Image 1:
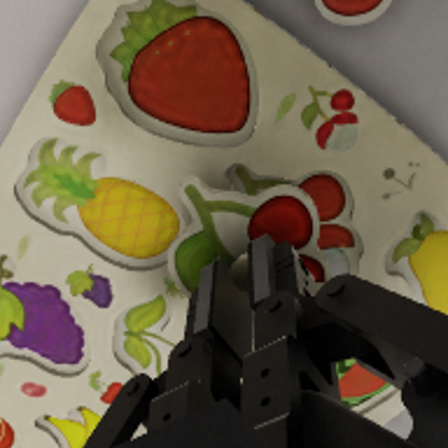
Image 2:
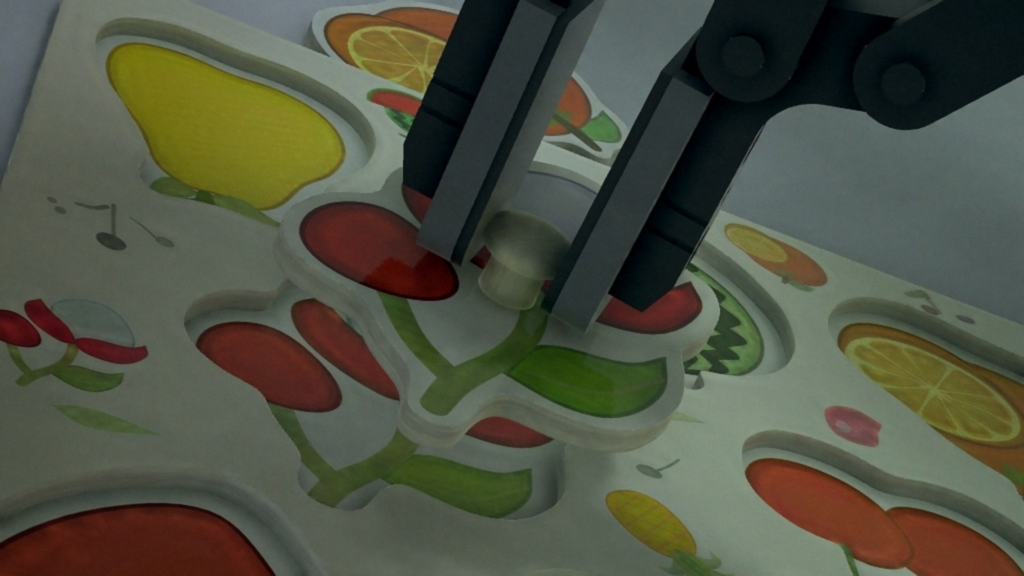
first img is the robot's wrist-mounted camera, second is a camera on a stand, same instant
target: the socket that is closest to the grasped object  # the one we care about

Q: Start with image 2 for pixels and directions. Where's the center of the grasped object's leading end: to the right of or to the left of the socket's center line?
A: Right
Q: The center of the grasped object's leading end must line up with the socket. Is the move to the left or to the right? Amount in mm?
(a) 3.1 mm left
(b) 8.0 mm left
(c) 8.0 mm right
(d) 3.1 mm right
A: b
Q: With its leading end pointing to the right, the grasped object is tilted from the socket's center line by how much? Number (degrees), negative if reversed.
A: 0
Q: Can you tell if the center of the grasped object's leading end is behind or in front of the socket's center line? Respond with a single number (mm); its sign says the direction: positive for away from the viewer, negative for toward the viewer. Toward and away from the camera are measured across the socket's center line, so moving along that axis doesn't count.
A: -14.7
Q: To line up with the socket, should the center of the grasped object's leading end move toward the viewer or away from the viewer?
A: Away
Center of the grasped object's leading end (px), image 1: (250, 266)
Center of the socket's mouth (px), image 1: (289, 243)
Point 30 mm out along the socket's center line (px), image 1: (294, 288)
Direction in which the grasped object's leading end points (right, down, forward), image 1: [0.00, -0.55, 0.84]
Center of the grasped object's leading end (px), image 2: (513, 309)
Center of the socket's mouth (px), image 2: (411, 387)
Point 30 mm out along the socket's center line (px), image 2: (493, 214)
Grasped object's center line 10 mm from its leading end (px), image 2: (541, 249)
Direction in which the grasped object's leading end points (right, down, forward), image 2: [-0.38, 0.79, 0.49]
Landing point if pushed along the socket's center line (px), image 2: (440, 457)
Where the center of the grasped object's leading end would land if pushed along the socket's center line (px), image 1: (249, 229)
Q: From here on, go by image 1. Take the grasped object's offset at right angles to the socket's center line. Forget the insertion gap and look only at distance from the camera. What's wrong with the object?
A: Too close to the camera.
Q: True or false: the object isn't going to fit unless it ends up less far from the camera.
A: False
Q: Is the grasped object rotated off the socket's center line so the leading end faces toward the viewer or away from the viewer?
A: Away
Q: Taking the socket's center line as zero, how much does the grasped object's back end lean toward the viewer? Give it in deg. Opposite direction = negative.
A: 4
